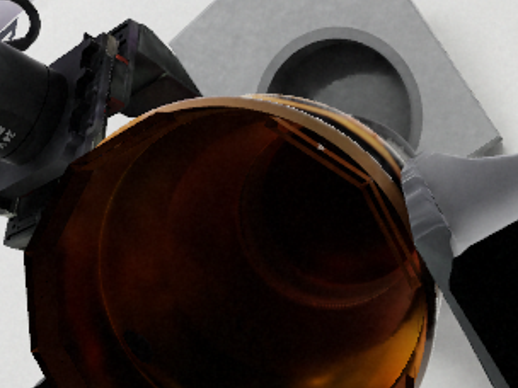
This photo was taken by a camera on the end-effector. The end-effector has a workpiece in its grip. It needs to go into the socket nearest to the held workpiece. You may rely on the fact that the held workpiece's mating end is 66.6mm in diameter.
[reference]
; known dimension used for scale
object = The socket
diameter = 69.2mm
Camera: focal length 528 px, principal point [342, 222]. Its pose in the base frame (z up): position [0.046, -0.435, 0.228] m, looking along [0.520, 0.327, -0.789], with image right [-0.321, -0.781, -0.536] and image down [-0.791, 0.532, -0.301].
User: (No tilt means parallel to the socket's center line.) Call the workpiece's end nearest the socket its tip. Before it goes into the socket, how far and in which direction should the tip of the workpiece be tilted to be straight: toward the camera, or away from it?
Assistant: 7° toward the camera

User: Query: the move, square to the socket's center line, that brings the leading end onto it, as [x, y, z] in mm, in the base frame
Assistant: [27.6, -7.4, 19.0]

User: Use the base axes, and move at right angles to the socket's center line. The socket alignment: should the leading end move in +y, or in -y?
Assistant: -y

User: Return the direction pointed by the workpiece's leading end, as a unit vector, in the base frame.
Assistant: [0.59, 0.12, -0.80]

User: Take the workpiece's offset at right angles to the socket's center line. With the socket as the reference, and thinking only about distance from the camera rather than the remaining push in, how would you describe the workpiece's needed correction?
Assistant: Further from the camera

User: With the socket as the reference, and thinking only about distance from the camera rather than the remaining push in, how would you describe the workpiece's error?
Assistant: Closer to the camera than the target

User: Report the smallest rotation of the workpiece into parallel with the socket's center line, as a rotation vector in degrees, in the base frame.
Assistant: [-6, 2, -4]

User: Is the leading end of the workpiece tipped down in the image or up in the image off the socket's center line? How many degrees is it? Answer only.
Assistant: 0°
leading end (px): [346, 200]
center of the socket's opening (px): [334, 119]
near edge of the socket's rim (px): [408, 94]
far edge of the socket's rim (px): [267, 142]
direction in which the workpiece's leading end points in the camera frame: [0.15, -0.17, 0.98]
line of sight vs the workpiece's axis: 11°

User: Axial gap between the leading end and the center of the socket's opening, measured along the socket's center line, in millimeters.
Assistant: Can't tell exactly at this size: about 20 to 45 mm. A closer look would settle it.
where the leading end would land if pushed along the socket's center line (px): [363, 189]
